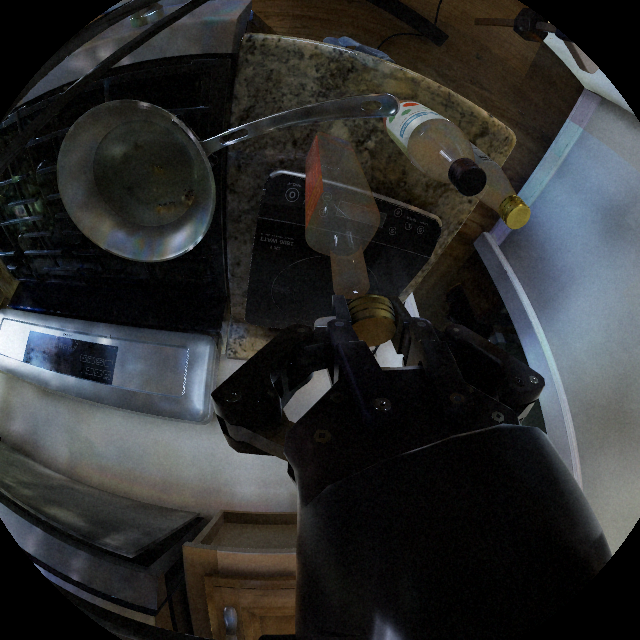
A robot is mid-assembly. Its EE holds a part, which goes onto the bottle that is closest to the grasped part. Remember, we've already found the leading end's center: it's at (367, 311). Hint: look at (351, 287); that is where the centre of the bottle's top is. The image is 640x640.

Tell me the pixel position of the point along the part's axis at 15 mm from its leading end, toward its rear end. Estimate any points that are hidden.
(371, 331)

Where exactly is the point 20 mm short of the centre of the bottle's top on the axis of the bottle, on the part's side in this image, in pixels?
(355, 312)

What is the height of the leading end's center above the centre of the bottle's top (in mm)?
23 mm

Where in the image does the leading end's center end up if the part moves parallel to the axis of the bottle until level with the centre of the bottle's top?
(362, 283)

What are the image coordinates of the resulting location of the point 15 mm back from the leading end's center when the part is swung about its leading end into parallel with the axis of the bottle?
(371, 332)

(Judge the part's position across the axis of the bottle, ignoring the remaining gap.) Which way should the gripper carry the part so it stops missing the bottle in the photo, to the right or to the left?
It should carry it to the left.

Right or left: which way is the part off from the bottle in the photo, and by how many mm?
Right, 8 mm

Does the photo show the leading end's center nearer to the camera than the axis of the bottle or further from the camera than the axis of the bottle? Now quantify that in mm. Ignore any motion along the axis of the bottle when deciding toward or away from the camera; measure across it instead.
Nearer, 3 mm

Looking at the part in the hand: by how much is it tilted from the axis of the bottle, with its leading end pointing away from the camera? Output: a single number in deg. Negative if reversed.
5.9

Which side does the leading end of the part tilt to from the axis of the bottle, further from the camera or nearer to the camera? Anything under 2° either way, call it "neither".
Further
